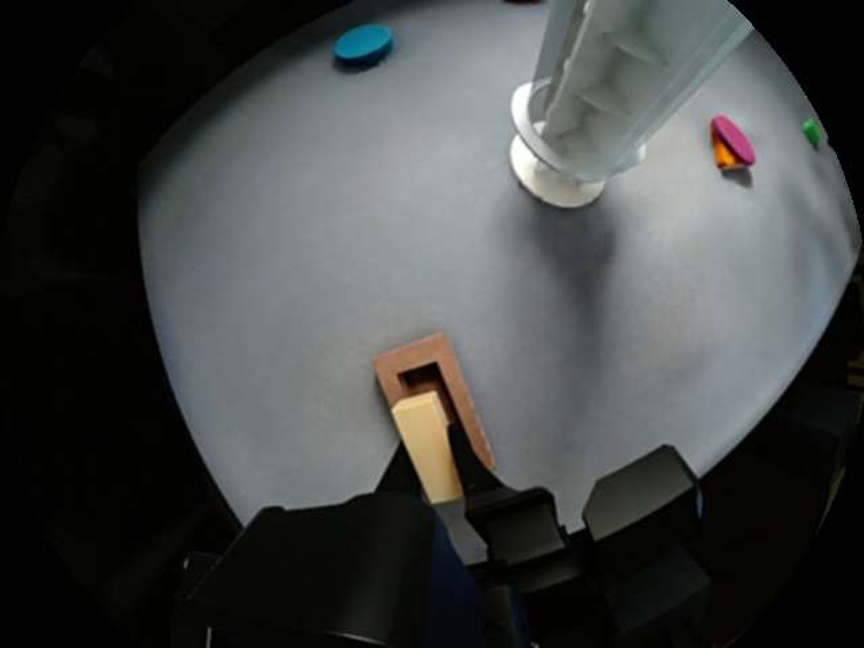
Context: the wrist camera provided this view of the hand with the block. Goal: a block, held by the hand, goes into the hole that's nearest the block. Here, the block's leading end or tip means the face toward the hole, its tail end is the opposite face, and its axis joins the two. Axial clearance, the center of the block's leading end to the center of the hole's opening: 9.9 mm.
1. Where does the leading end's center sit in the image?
(436, 441)
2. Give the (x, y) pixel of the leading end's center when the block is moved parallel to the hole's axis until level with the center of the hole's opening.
(437, 435)
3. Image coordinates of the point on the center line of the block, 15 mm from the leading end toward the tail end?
(433, 451)
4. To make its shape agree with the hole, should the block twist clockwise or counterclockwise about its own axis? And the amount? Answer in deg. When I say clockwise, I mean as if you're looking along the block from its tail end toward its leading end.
1° counterclockwise
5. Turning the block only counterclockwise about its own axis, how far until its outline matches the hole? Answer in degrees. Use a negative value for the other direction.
1
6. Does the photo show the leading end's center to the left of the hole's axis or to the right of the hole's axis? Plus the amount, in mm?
4.0 mm right
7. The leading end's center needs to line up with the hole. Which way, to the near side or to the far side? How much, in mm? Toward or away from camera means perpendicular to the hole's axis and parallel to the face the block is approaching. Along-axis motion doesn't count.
12.3 mm to the near side
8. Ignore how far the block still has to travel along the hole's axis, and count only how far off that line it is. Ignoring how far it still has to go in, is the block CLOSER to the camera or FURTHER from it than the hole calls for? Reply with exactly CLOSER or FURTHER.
FURTHER
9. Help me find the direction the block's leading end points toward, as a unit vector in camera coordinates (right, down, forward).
[0.10, 0.02, 0.99]
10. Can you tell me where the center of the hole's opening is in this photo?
(436, 415)
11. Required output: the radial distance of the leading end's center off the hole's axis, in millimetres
13.0
